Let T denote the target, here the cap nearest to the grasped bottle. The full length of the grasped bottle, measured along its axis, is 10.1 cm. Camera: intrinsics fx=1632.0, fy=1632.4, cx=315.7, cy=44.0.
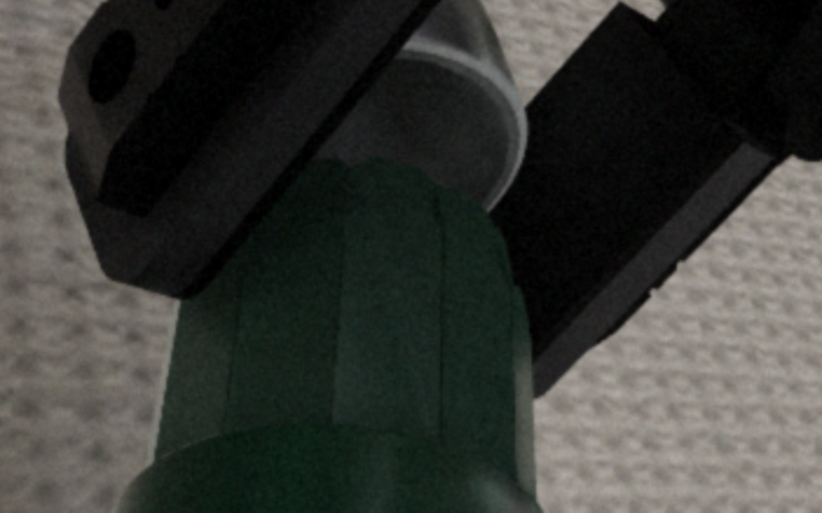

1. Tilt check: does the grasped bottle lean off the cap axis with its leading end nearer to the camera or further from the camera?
further

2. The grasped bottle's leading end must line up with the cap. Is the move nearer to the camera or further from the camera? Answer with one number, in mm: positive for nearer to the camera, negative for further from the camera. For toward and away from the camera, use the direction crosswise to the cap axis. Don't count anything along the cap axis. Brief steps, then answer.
Leading end at (353, 260), cap at (337, 176)
Gap along the axis ≈ 7.7 mm
Pushed straight in, it lands at (337, 197)
Its miss has a component of 20.0 px further from the camera
Scale that way ≈ 6.03 px/mm
Offset = 20.0 / 6.03 = 3.3 mm
=> 3.3

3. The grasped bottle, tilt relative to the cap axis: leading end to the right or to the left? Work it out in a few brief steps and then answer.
Leading end at (353, 260)
20 mm back along its center line: (341, 436)
If it were straight, that would be at (402, 445)
The difference has a component of 55.8 px to the left
At about 11.45 px/mm, that's 55.8 / 11.45 = 4.9 mm
Its rear end leans asin(4.9 / 20) = 14° that way, so its leading end points to the right
=> right

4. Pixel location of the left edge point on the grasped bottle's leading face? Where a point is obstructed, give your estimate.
(201, 271)

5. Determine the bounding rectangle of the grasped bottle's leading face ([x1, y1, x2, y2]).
[198, 150, 511, 357]

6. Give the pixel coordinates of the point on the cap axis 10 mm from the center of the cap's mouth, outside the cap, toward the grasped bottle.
(359, 260)

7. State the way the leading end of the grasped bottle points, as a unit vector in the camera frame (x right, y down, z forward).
[0.07, -0.67, 0.74]

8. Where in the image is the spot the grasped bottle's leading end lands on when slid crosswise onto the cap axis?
(354, 240)
